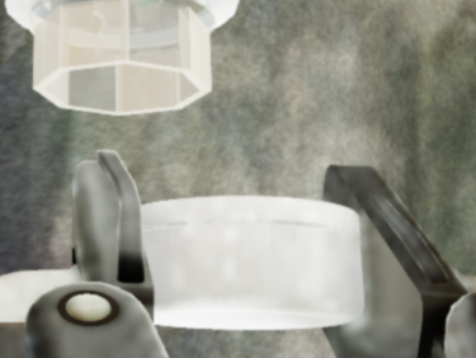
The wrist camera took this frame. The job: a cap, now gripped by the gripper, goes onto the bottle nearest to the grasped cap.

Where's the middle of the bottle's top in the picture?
(122, 89)
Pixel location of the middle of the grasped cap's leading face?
(238, 216)
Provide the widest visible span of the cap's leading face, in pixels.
237 px
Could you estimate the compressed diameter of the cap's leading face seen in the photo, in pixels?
40 px
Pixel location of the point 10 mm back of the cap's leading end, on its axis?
(241, 301)
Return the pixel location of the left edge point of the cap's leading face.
(121, 216)
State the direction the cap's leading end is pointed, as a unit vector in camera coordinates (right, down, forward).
[0.02, -0.93, 0.37]
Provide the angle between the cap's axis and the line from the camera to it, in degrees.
80 degrees
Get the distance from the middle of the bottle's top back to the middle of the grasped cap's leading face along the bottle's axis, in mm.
17.4 mm
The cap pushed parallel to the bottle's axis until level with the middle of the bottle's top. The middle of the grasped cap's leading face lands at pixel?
(232, 81)
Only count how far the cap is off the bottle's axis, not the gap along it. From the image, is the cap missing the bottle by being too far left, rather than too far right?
No
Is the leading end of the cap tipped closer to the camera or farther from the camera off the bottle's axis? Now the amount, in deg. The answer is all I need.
Closer, 3 degrees
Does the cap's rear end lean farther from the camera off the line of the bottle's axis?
Yes
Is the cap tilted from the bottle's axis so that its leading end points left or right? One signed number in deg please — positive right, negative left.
0
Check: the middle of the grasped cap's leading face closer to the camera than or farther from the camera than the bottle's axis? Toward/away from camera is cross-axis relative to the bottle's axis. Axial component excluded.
Closer
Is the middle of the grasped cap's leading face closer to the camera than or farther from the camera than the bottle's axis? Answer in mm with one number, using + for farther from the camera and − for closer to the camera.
-2.9
